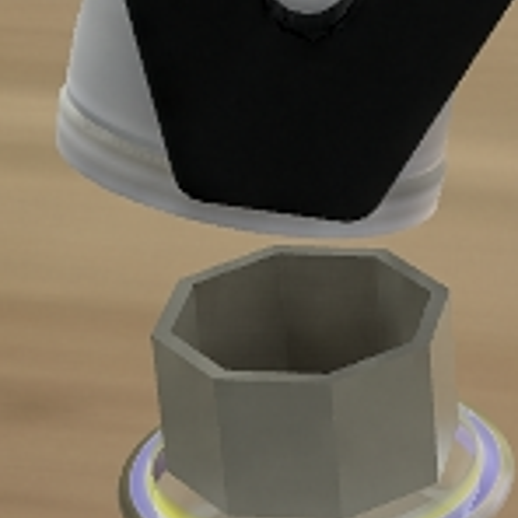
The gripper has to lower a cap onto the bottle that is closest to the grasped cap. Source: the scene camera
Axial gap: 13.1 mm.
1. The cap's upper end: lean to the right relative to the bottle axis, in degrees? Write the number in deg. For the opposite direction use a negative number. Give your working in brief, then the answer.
Bottom at [247, 168]
10 mm back along its center line: [268, 44]
If it were straight, that would be at [236, 49]
The difference has a component of 32.2 px to the right
At about 13.16 px/mm, that's 32.2 / 13.16 = 2.4 mm
Its upper end leans asin(2.4 / 10) = 14° that way, so its bottom points to the left
=> 14
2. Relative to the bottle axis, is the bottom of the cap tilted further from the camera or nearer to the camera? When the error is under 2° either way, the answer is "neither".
Nearer
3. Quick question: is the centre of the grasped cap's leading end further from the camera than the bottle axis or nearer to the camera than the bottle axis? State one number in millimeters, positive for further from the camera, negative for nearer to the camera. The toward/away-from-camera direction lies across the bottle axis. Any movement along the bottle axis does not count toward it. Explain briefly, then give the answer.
Bottom at [247, 168], bottle at [301, 312]
Gap along the axis ≈ 13.1 mm
Pushed straight on, it lands at [261, 317]
Its miss has a component of 1.9 px nearer to the camera
Scale that way ≈ 5.98 px/mm
Offset = 1.9 / 5.98 = 0.3 mm
=> -0.3
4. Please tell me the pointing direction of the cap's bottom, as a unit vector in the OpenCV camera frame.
[-0.19, 0.89, 0.41]
